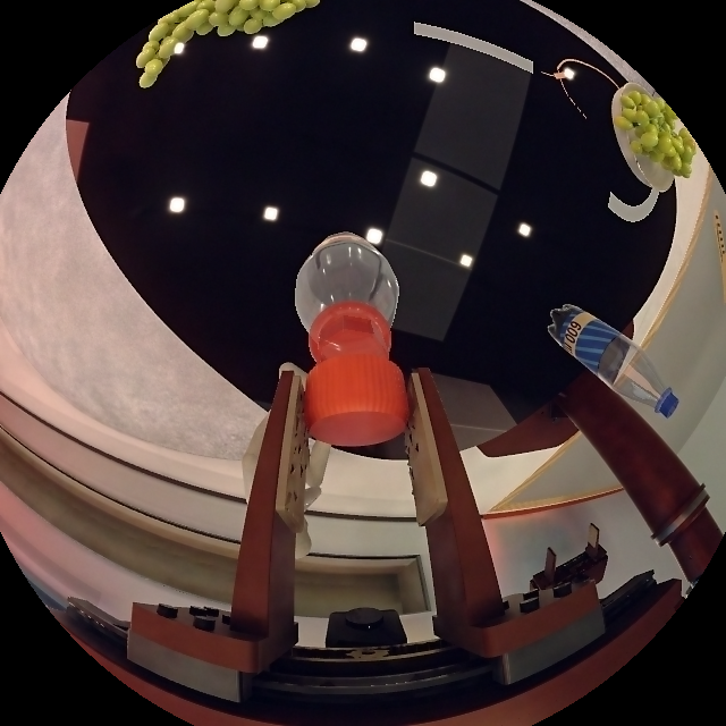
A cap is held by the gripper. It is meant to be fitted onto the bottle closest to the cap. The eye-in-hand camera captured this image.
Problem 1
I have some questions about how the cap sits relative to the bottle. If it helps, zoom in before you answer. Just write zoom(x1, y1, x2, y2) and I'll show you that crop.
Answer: zoom(250, 300, 420, 470)
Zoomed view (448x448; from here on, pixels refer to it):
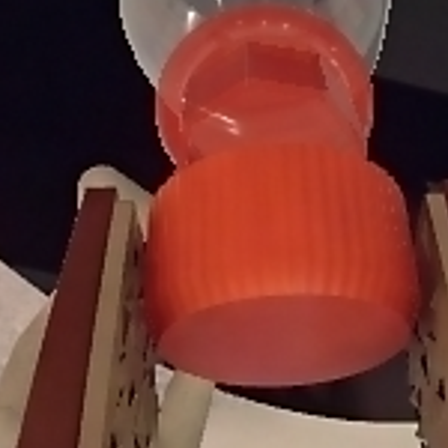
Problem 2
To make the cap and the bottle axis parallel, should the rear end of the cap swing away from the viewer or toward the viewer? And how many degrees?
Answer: 25° toward
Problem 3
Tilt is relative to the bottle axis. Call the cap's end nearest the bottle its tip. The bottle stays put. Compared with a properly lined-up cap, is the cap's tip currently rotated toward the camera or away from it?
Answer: The tip is rotated 25° toward the camera.
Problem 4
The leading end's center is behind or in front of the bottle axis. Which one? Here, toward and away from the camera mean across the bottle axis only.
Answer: behind
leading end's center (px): [276, 220]
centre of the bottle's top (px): [269, 167]
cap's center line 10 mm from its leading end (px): [281, 297]
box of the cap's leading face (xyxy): [148, 142, 404, 278]
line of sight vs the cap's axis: 59°
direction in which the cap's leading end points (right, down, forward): [-0.07, -0.81, 0.58]
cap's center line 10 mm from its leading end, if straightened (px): [281, 273]
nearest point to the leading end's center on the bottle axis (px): [272, 201]
